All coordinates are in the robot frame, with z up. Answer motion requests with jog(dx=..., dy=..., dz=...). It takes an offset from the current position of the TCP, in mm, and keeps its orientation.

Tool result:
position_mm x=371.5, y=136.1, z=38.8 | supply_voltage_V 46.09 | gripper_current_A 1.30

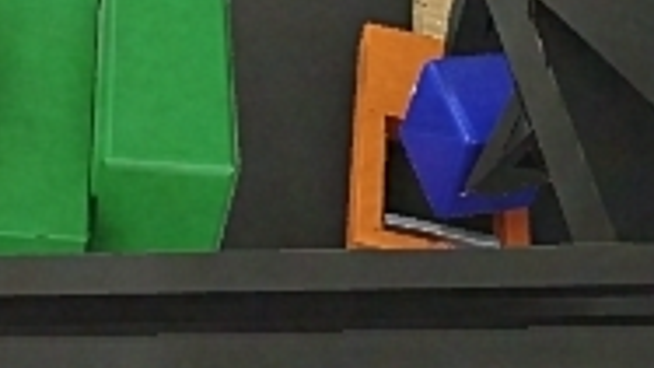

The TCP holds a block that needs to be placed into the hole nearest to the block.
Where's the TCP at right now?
x=371.5, y=136.1, z=38.8
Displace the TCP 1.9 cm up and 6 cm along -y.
jog(dx=0.0, dy=-60.0, dz=19.0)
